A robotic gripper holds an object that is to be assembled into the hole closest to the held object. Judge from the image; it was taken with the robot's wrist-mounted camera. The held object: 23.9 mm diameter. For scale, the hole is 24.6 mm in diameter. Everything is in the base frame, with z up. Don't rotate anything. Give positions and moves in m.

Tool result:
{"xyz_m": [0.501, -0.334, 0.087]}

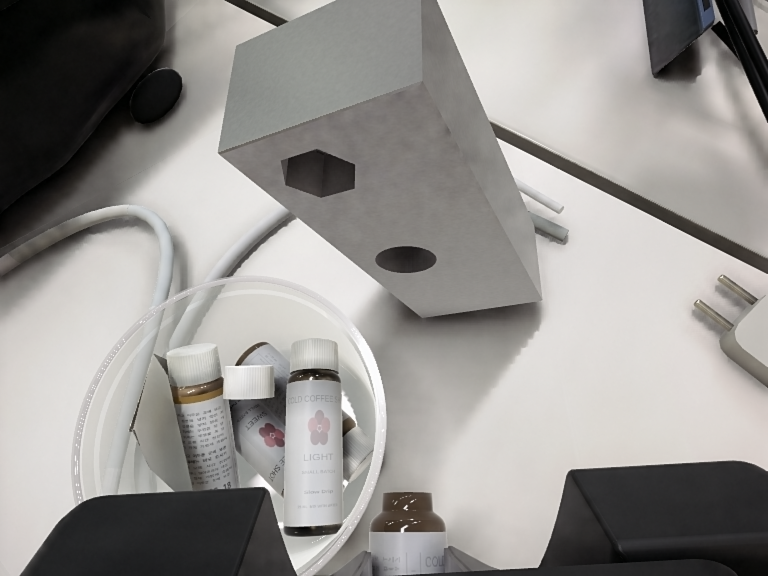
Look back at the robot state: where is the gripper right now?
[0.501, -0.334, 0.087]
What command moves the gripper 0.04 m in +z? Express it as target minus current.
[0.000, 0.000, 0.040]
